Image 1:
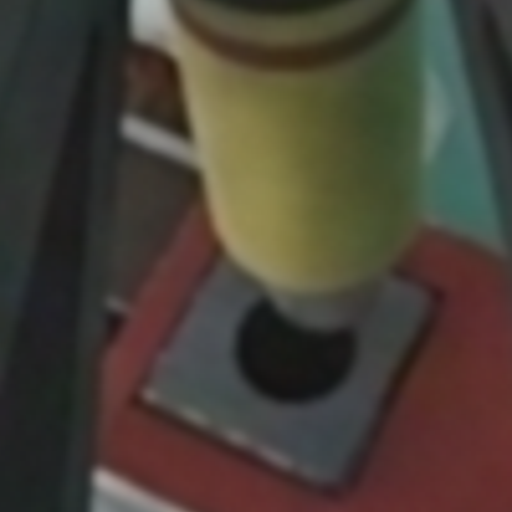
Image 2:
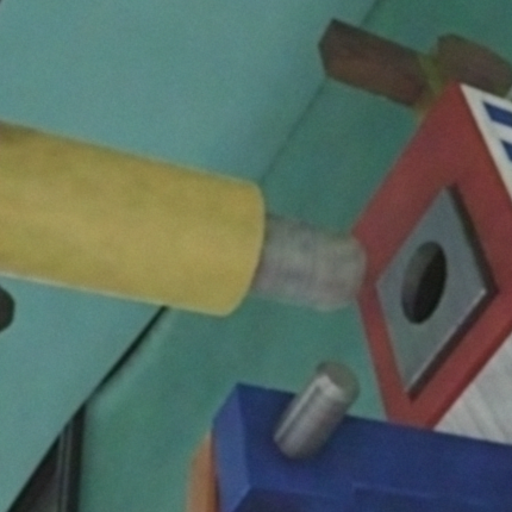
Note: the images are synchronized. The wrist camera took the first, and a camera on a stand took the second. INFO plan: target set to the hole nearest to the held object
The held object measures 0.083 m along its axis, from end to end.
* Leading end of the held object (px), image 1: x=329, y=281
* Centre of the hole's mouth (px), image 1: x=296, y=344
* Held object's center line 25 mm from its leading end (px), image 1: x=317, y=175
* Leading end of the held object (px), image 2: x=349, y=273
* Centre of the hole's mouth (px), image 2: x=423, y=282
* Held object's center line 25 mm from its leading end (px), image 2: x=213, y=243
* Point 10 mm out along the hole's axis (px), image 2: x=373, y=269
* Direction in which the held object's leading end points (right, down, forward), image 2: [0.85, 0.24, 0.46]
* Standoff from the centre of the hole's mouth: 11.8 mm
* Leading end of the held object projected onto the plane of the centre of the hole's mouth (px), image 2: x=407, y=288
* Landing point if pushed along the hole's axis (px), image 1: x=333, y=322
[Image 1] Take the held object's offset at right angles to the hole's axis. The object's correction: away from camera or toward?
Toward the camera.
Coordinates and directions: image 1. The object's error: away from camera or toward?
Away from the camera.
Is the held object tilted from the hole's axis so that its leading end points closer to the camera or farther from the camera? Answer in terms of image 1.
Closer
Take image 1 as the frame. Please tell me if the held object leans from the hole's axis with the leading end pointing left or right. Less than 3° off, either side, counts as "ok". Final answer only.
ok
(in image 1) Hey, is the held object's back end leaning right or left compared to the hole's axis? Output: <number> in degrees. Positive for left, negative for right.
0
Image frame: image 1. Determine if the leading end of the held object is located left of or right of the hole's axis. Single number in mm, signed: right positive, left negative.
+4.7
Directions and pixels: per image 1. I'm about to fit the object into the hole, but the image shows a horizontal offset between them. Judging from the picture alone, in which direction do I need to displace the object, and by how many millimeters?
Left, 4.7 mm.
